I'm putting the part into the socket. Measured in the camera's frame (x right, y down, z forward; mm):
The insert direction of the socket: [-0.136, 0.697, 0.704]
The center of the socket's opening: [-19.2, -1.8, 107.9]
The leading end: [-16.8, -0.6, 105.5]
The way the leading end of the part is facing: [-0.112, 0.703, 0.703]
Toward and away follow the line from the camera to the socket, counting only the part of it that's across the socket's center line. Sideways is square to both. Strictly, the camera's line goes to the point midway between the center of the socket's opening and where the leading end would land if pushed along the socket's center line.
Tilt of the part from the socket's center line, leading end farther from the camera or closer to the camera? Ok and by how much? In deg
0 degrees
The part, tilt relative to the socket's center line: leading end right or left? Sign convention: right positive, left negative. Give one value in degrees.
1
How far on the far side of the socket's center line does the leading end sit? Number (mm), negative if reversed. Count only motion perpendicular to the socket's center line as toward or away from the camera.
-2.7
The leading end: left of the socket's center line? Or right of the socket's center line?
right
